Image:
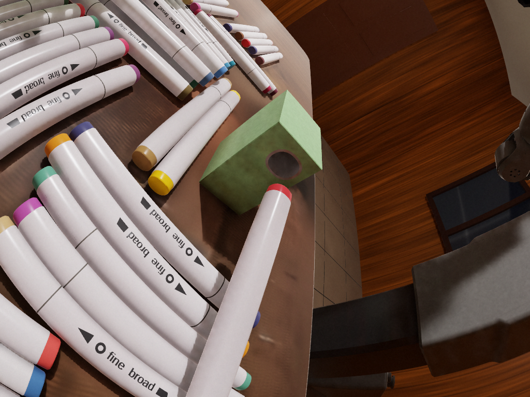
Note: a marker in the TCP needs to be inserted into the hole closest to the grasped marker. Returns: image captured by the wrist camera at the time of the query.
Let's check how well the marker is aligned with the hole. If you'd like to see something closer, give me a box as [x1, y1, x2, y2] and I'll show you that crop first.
[200, 100, 380, 280]
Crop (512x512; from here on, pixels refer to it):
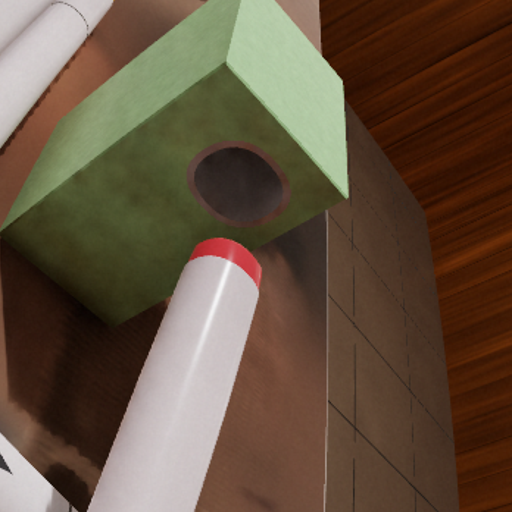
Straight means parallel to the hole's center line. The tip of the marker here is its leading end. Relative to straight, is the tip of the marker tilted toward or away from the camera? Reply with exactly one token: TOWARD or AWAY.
TOWARD
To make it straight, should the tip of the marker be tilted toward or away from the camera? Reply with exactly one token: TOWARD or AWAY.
AWAY
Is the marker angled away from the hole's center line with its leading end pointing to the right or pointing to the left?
right
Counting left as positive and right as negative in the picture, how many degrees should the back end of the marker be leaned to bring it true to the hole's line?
-7.4°
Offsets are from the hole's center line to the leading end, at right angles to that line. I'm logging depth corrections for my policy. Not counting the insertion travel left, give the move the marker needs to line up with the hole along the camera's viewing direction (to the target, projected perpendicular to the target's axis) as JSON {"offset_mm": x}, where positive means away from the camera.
{"offset_mm": -4.7}
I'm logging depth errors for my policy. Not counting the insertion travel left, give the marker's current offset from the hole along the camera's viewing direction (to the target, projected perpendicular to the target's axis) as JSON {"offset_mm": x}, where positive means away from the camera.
{"offset_mm": 4.7}
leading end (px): (228, 260)
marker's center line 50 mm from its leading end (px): (147, 494)
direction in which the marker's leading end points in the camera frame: [0.29, -0.77, 0.57]
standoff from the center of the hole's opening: 18.4 mm
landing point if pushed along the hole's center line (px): (238, 203)
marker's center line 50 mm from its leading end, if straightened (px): (190, 483)
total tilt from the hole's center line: 12.1°
